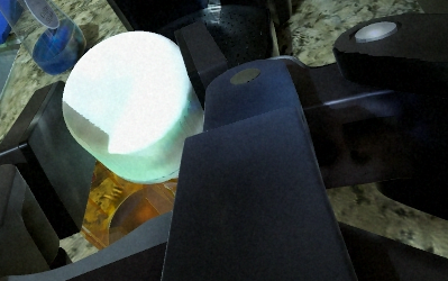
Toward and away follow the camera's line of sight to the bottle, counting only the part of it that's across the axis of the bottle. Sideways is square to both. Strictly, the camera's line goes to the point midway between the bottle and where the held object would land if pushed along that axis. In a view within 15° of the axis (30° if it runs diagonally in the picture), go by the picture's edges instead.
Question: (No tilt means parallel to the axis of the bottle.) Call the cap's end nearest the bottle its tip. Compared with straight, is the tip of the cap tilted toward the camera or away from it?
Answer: The tip is tilted 18° away from the camera.
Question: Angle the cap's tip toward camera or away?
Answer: toward
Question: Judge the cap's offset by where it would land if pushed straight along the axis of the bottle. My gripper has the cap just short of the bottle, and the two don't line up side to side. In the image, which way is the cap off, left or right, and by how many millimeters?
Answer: Right, 20.7 mm
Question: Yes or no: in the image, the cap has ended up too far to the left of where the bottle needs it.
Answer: No
